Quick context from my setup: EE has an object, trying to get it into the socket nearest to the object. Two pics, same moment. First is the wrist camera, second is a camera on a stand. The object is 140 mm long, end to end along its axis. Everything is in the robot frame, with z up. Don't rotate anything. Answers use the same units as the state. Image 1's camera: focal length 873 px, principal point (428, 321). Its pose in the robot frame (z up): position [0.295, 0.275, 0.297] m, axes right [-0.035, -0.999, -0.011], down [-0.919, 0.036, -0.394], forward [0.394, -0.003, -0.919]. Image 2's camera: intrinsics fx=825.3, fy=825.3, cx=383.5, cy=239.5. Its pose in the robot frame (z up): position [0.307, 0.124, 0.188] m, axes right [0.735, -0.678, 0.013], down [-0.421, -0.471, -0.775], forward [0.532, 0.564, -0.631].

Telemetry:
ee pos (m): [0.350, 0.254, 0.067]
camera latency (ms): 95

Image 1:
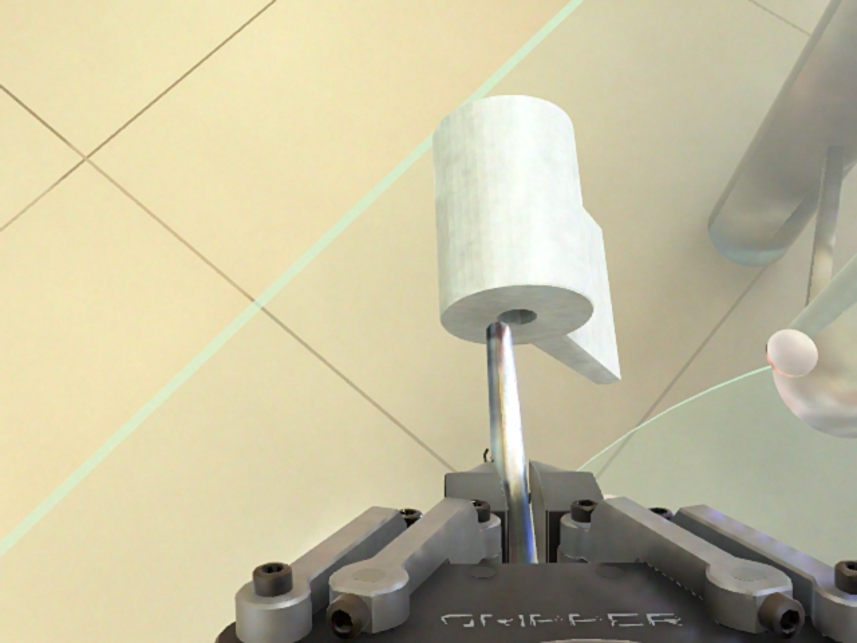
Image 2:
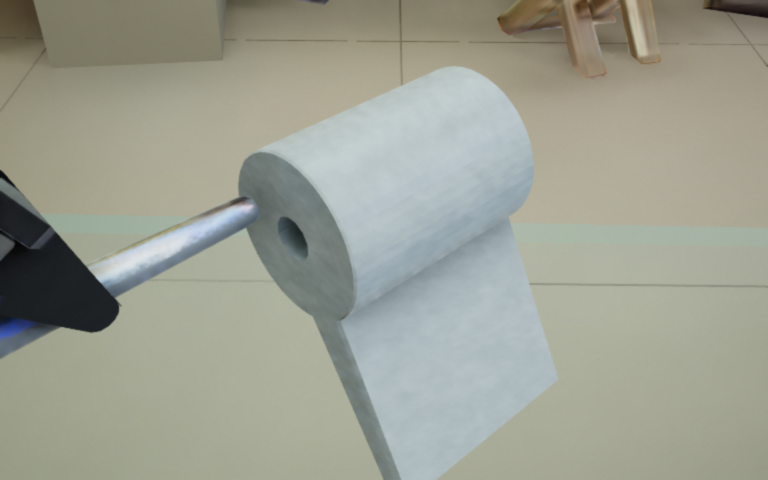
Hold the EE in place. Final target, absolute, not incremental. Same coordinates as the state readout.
[0.350, 0.254, 0.067]

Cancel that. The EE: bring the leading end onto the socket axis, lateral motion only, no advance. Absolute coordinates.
[0.350, 0.248, 0.058]
